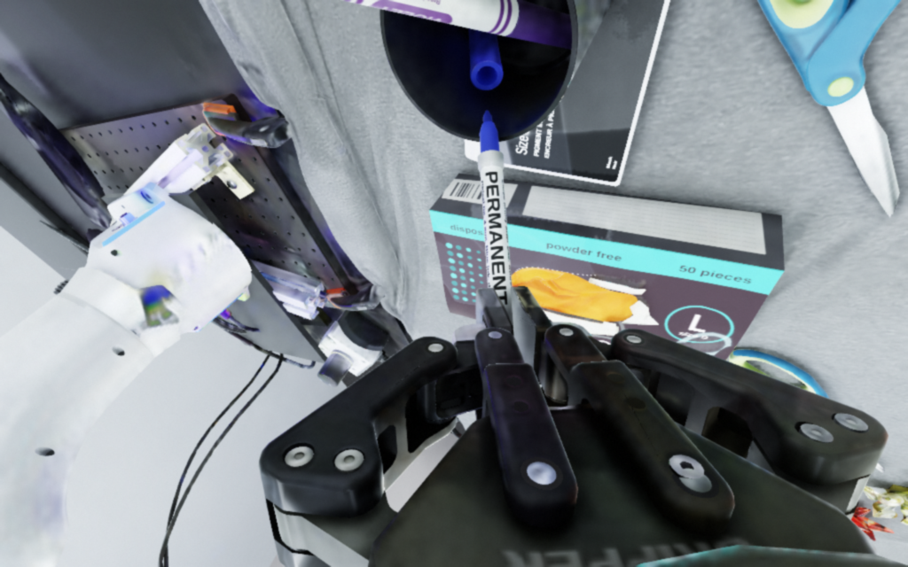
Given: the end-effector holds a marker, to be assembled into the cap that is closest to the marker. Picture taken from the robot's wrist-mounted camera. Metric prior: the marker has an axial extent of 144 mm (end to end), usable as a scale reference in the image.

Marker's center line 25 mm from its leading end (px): (490, 161)

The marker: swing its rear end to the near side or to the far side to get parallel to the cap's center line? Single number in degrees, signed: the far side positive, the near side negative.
-18

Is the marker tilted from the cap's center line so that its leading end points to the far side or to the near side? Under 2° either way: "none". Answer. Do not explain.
Near side
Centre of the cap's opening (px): (486, 76)
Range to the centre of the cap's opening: 22.9 cm
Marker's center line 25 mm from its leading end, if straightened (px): (490, 149)
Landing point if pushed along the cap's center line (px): (483, 76)
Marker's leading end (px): (487, 111)
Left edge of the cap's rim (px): (477, 77)
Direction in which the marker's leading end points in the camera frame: [-0.05, -0.97, 0.22]
